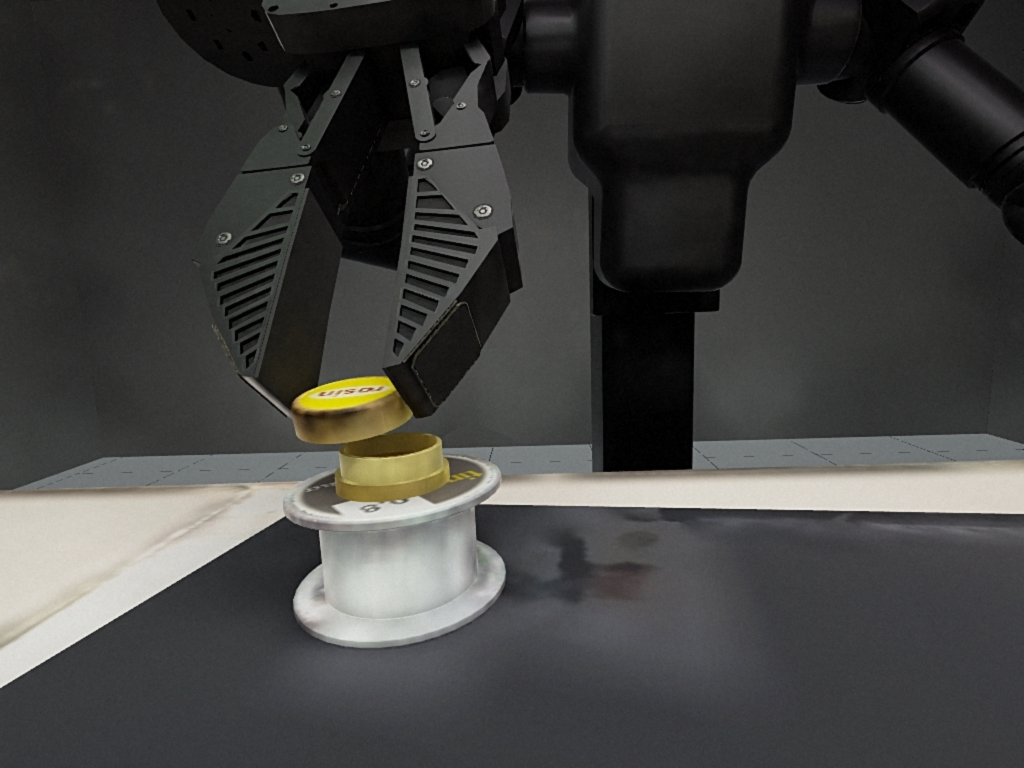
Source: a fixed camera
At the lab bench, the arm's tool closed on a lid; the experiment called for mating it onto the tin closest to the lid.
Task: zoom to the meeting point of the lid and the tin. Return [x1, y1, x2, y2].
[190, 270, 490, 570]
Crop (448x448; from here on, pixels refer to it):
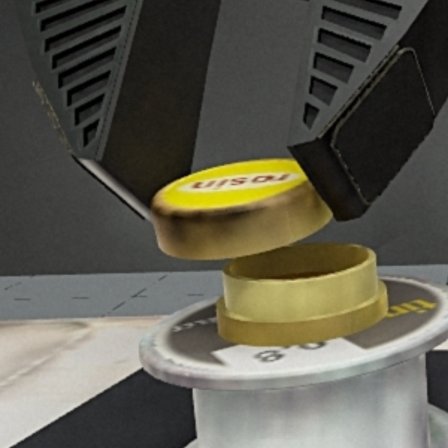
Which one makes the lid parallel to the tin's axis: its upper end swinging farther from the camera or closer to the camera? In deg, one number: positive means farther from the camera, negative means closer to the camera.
8
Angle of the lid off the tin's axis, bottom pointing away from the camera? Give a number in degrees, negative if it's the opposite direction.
8
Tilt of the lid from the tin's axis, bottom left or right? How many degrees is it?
right, 6°
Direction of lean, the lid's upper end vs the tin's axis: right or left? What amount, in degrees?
left, 6°
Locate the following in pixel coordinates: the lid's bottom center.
x=248, y=224
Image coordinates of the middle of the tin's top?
x=300, y=259
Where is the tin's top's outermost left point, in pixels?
x=221, y=268
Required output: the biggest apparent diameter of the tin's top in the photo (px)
153 px
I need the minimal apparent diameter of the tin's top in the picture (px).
36 px
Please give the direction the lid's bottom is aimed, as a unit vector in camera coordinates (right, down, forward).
[0.10, 0.95, 0.30]
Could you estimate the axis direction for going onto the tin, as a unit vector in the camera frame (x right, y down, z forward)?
[0.04, 0.99, 0.15]
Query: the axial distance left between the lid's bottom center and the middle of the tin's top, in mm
7.1 mm
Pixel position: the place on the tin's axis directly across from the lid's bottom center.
x=297, y=221
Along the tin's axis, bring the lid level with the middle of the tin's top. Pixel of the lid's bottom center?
x=251, y=263
